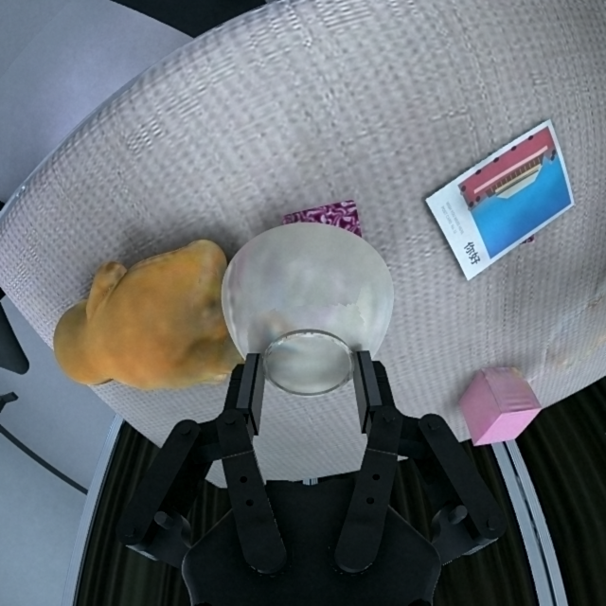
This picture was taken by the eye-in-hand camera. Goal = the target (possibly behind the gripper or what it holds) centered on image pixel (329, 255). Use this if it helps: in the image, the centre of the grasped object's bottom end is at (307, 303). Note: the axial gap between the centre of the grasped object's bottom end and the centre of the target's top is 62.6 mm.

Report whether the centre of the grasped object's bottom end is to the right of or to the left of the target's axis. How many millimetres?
left, 19.2 mm

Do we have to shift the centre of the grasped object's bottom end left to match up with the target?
no

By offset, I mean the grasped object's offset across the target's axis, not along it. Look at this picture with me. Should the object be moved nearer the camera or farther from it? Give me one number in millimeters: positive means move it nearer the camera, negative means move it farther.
+2.3 mm

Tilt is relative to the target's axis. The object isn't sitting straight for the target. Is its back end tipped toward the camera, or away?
Toward

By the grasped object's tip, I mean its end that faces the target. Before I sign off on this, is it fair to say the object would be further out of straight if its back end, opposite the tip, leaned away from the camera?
No

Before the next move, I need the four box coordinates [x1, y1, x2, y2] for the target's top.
[280, 198, 371, 304]

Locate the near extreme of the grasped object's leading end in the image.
(298, 220)

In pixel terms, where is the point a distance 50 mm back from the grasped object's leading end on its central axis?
(308, 355)

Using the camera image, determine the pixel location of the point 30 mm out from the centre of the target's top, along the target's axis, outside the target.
(332, 274)

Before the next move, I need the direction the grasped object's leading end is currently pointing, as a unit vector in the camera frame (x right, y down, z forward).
[0.00, -0.56, 0.83]

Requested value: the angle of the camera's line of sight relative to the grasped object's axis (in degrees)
34°

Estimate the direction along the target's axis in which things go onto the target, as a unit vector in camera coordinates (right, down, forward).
[0.01, -0.58, 0.81]

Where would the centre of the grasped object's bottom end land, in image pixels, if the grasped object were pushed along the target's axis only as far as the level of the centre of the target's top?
(307, 260)
